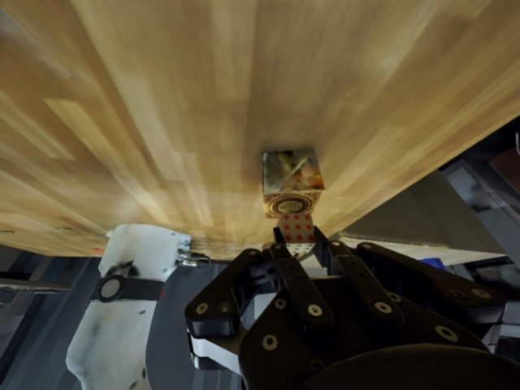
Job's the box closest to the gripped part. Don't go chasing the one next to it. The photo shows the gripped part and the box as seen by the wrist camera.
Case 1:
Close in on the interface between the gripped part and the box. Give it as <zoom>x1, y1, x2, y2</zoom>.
<zoom>240, 160, 350, 270</zoom>
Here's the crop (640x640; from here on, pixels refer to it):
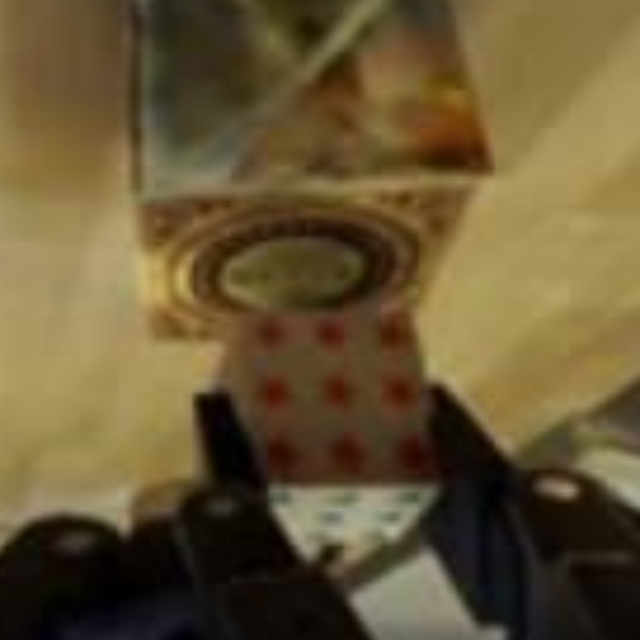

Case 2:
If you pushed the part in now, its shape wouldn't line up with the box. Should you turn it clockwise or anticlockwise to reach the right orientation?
Turn it anticlockwise.

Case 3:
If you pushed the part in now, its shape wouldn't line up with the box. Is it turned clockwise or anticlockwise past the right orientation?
It's turned clockwise past it.

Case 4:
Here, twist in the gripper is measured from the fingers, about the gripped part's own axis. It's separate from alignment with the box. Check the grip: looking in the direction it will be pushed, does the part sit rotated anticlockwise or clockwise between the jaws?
It sits rotated clockwise between the jaws.

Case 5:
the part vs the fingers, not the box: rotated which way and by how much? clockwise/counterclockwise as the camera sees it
clockwise, 7°
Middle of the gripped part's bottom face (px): [305, 347]
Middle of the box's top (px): [291, 273]
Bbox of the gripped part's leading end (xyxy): [210, 305, 414, 383]
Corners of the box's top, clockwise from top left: [130, 192], [487, 176], [414, 336], [145, 346]
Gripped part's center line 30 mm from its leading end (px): [329, 517]
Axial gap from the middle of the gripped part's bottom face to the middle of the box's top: 15.2 mm
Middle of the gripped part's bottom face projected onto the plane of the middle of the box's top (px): [295, 273]
